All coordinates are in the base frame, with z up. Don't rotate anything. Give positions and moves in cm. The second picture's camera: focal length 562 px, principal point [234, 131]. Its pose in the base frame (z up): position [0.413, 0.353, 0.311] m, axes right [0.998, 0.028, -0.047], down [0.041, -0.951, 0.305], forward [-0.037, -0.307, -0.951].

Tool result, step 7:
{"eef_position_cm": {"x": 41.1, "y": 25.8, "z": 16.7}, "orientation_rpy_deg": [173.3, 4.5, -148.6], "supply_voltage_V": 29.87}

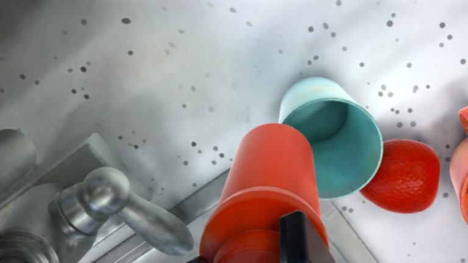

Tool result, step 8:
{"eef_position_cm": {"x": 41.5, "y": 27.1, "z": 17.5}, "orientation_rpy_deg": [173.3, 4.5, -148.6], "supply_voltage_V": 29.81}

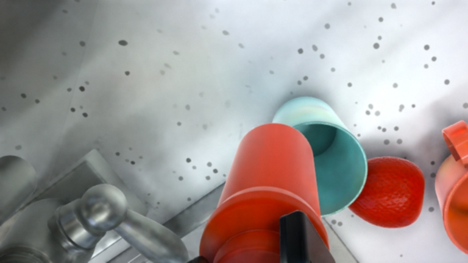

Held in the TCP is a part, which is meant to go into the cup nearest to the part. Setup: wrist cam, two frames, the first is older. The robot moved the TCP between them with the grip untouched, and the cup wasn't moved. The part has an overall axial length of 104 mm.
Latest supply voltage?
29.81 V

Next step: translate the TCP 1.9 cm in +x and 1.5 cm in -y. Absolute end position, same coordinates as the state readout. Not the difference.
{"x": 43.4, "y": 25.6, "z": 17.5}
